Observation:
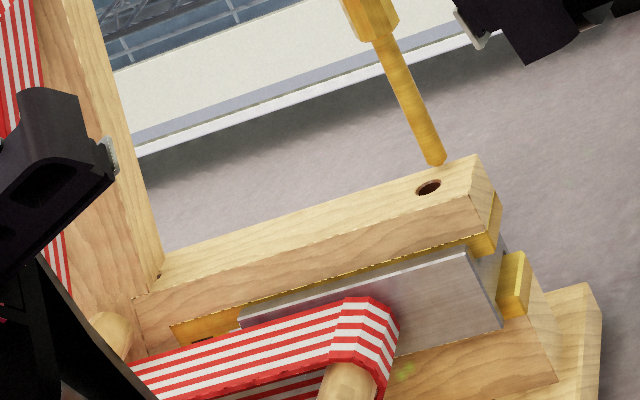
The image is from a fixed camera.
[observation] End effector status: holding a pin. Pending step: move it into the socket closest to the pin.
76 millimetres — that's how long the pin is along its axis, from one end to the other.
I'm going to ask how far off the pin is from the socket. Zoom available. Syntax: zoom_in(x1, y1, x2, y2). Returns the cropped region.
zoom_in(350, 60, 530, 240)
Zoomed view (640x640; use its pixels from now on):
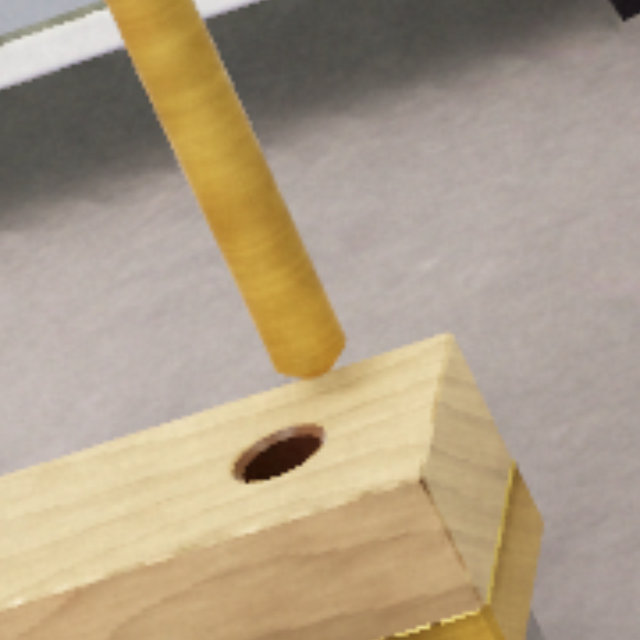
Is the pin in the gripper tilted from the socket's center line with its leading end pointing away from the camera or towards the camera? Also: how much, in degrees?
Away, 3 degrees
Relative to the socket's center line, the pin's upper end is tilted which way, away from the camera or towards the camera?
Towards
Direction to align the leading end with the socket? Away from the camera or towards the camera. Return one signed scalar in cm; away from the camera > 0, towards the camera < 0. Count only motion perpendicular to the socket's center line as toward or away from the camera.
-0.69
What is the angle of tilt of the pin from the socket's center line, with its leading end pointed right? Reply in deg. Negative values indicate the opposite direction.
-1
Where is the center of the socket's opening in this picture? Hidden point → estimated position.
(278, 451)
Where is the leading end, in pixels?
(317, 367)
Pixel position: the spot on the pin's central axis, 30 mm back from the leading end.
(166, 38)
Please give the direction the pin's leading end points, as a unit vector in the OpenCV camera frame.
[0.41, 0.80, 0.45]
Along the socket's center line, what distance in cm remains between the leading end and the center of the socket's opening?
0.17 cm
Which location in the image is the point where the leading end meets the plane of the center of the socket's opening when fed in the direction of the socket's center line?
(326, 385)
